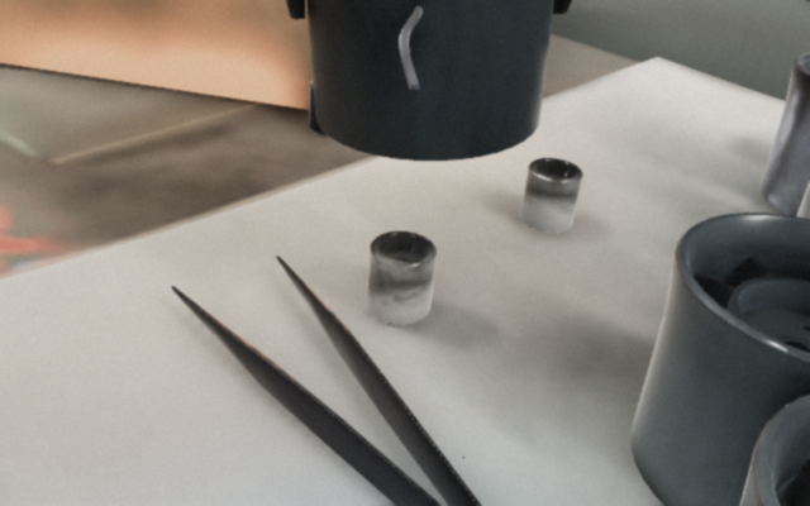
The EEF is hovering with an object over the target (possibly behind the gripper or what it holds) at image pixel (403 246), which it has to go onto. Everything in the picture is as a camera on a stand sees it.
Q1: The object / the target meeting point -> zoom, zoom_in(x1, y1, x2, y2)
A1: zoom_in(220, 0, 700, 480)
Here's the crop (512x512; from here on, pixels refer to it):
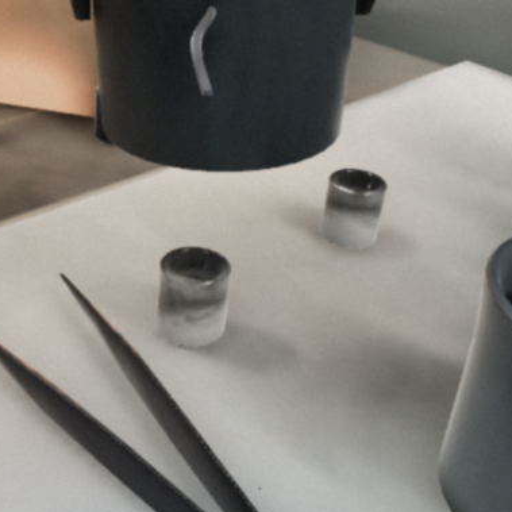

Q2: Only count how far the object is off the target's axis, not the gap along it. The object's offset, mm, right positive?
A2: 2.5 mm

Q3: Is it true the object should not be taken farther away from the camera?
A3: No

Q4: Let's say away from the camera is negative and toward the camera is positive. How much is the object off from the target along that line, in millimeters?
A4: +4.8 mm

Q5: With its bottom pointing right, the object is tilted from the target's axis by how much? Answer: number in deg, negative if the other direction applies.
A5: 4

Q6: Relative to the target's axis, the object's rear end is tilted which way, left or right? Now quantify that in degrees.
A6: left, 4°

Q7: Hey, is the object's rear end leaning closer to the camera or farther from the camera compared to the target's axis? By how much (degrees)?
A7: closer, 1°
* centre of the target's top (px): (196, 263)
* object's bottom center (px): (221, 121)
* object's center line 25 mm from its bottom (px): (223, 5)
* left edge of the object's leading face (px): (102, 117)
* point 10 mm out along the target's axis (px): (199, 228)
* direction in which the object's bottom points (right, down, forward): [-0.01, 0.85, 0.53]
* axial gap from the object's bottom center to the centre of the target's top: 39.9 mm
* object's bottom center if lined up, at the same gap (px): (210, 112)
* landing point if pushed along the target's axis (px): (205, 274)
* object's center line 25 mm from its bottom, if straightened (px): (233, 6)
